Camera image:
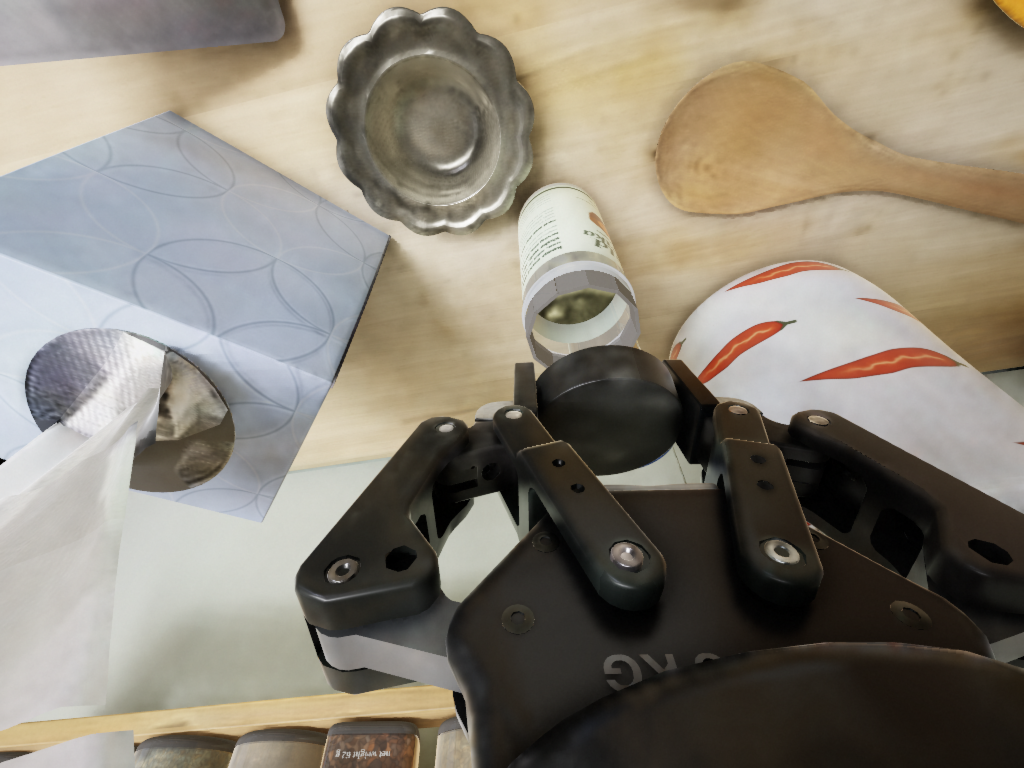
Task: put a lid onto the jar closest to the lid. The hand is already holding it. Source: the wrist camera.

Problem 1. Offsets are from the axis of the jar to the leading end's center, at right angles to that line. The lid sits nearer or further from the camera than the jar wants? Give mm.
Further, 8 mm.
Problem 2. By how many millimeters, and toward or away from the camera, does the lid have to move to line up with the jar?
8 mm toward the camera.
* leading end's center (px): (600, 400)
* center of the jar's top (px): (583, 335)
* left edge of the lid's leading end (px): (531, 414)
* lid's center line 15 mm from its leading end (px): (606, 432)
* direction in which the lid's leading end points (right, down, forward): [-0.01, -0.70, 0.72]
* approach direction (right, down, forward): [-0.02, -0.68, 0.73]
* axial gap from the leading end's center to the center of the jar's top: 29 mm
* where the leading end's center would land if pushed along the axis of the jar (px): (587, 349)
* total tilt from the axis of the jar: 2 degrees
